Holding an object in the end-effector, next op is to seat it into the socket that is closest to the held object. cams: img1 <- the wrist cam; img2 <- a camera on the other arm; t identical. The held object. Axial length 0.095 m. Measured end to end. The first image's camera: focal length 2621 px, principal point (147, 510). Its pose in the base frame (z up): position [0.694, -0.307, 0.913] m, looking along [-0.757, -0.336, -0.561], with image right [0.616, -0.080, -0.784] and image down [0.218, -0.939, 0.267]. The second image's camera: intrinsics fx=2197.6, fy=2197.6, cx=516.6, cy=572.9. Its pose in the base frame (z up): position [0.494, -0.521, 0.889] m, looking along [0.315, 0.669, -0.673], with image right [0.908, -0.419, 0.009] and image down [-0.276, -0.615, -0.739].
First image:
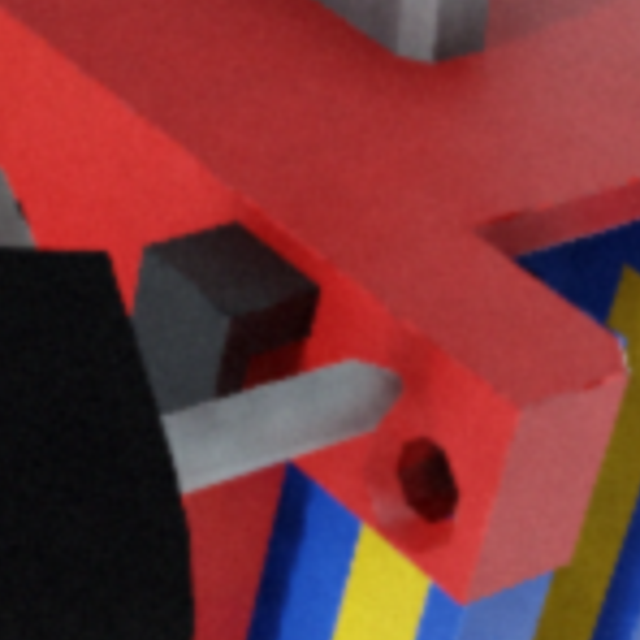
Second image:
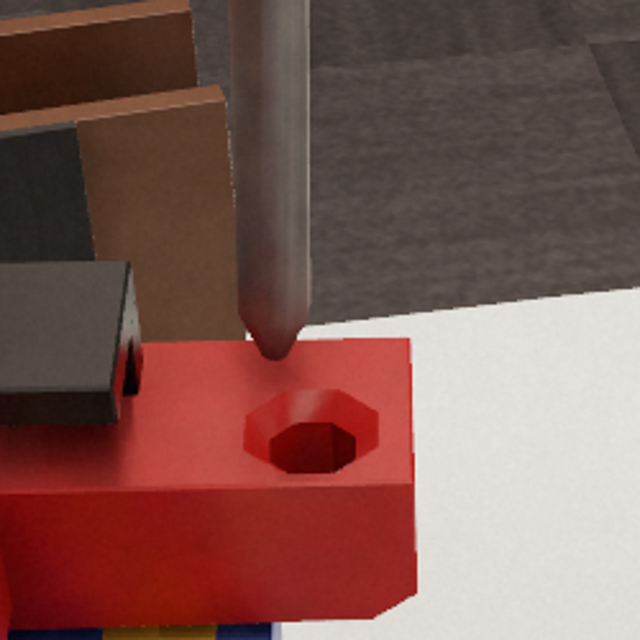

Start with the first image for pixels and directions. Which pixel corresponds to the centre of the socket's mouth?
(410, 486)
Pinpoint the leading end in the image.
(395, 383)
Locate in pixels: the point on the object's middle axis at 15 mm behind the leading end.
(265, 425)
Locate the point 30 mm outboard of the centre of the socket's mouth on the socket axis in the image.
(130, 587)
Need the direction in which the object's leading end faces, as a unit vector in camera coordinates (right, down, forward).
[0.75, -0.25, 0.62]
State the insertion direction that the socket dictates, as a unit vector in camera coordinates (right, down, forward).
[0.78, -0.27, 0.56]
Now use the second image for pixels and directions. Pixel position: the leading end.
(275, 356)
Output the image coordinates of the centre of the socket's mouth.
(311, 431)
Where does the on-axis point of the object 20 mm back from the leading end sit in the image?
(271, 151)
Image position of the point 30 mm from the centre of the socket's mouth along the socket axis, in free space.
(290, 121)
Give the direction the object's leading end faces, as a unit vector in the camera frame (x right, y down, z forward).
[-0.05, 0.77, 0.63]
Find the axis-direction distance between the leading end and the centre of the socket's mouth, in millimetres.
1.4
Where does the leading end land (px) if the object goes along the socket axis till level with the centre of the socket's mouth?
(276, 368)
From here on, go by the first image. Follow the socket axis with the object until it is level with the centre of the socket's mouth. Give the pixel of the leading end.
(408, 379)
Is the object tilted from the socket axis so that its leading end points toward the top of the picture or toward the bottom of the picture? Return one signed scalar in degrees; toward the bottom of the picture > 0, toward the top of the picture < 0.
0
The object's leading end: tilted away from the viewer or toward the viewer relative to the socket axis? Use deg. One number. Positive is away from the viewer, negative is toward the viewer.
4
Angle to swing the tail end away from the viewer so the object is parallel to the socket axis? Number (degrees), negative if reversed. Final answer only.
4
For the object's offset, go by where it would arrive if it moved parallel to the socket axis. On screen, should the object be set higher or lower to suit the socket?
lower
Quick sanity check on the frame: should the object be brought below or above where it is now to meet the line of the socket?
Below
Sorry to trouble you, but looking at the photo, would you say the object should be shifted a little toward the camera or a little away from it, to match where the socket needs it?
away
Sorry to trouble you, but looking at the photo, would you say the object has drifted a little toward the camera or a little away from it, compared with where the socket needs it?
toward
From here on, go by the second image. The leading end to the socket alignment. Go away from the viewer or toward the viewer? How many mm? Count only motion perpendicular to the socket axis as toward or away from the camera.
9.1 mm toward
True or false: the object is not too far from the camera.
False
